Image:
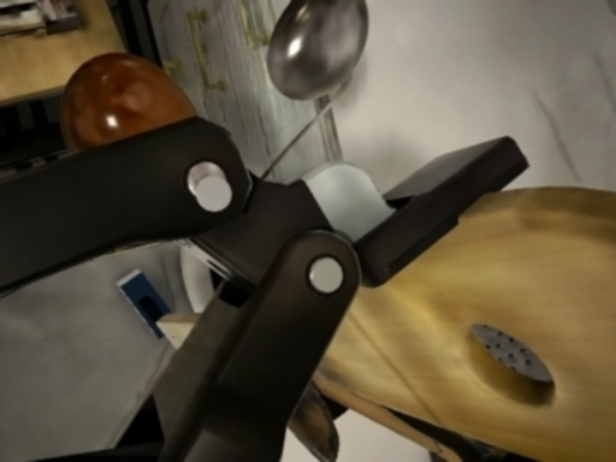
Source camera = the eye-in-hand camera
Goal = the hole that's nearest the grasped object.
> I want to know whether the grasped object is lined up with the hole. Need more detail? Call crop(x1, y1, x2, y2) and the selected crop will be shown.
crop(90, 270, 220, 400)
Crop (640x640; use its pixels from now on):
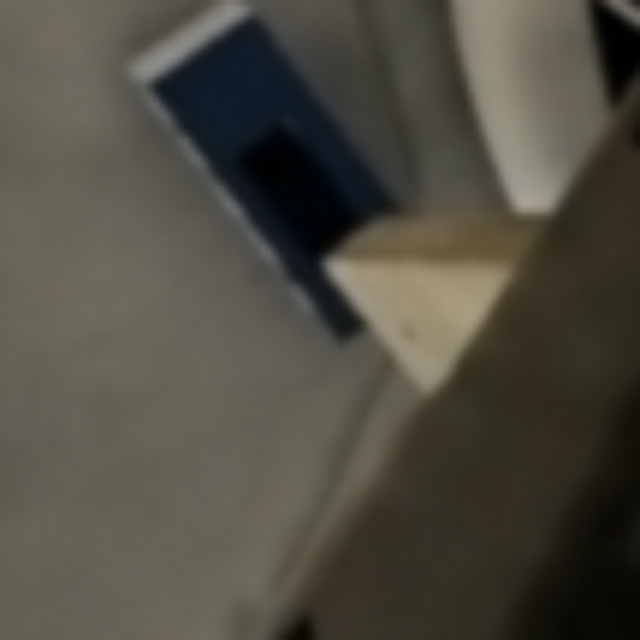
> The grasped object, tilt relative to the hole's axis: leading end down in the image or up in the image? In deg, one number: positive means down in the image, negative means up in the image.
9
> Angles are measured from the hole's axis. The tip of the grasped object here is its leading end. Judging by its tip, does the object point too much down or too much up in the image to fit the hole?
down
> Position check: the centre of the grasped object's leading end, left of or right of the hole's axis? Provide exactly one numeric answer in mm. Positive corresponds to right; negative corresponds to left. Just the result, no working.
-5.4
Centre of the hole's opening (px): (306, 198)
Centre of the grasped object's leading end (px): (399, 310)
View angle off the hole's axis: 11°
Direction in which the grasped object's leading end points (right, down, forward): [-0.49, 0.18, 0.85]
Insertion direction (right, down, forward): [-0.44, 0.02, 0.90]
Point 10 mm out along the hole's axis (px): (315, 205)
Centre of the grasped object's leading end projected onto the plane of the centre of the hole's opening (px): (275, 194)
